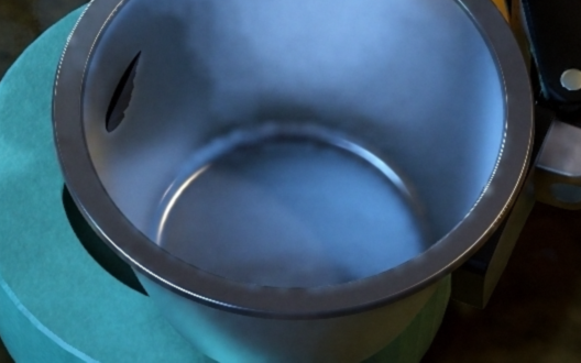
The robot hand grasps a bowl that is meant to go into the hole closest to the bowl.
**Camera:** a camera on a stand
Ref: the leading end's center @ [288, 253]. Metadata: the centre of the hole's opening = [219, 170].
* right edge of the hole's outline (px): [378, 173]
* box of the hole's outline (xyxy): [59, 39, 376, 309]
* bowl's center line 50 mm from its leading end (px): [293, 123]
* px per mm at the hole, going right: 4.7
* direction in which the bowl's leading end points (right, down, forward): [-0.05, 0.55, 0.84]
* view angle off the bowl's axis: 30°
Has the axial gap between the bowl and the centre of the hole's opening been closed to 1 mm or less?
yes
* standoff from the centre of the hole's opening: 0 mm
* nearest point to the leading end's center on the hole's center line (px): [219, 169]
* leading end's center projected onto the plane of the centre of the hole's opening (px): [288, 254]
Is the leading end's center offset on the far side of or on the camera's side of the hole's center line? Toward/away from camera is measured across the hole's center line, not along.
camera's side
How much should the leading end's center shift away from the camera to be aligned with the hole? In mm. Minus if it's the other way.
+20
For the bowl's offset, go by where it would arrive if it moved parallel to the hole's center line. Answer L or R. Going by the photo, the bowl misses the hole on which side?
R
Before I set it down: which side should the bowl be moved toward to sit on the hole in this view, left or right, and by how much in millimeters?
Left, 15 millimeters
